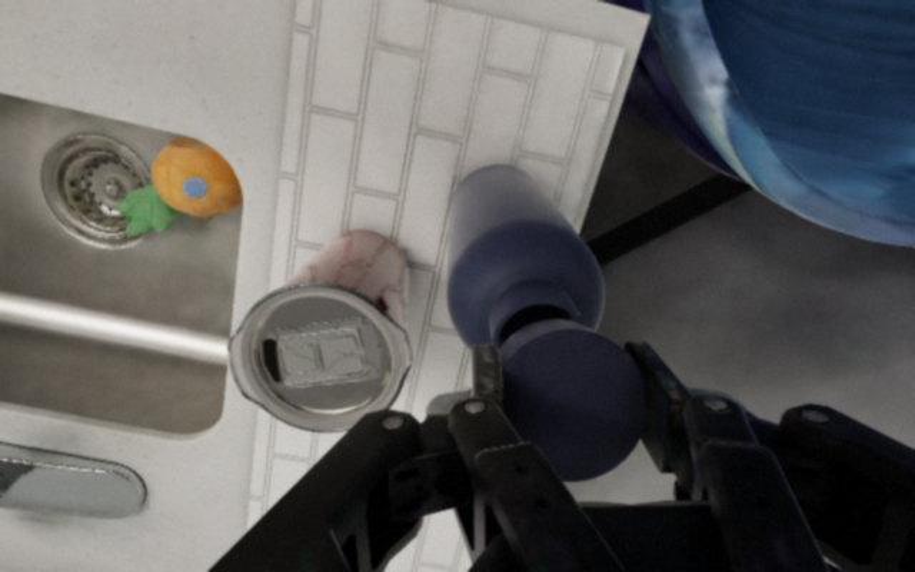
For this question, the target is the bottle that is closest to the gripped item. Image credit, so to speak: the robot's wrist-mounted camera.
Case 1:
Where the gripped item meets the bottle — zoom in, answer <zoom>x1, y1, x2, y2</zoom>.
<zoom>410, 250, 690, 530</zoom>
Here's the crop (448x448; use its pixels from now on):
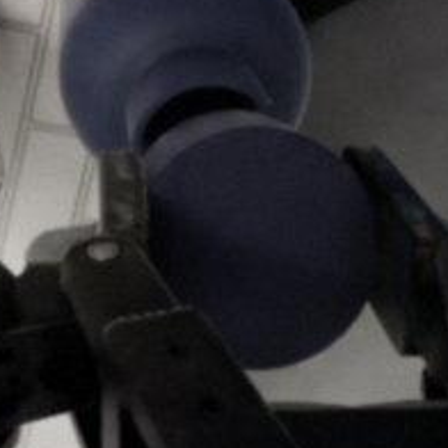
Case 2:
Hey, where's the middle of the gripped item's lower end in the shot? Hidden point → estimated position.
(229,214)
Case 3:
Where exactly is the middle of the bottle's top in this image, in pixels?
(207,148)
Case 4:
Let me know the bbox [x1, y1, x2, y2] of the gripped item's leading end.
[124, 109, 334, 317]
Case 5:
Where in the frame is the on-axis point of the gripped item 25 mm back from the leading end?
(254,247)
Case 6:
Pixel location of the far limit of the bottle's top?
(228,212)
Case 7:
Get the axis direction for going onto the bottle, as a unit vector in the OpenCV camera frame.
[-0.01, -0.36, 0.93]
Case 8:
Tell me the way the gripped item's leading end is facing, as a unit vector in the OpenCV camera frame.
[0.00, -0.05, 1.00]
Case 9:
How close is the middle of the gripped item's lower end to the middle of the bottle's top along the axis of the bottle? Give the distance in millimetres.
34.2 mm
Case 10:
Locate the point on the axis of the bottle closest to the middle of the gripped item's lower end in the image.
(233,225)
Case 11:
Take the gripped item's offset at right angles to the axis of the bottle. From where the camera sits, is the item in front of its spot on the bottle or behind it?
in front
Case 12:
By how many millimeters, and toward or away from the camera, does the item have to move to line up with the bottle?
2.8 mm away from the camera.
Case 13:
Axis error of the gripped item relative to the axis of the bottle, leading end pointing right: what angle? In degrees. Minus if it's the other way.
-5
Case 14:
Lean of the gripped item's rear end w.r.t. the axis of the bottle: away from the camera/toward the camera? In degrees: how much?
Toward, 17°
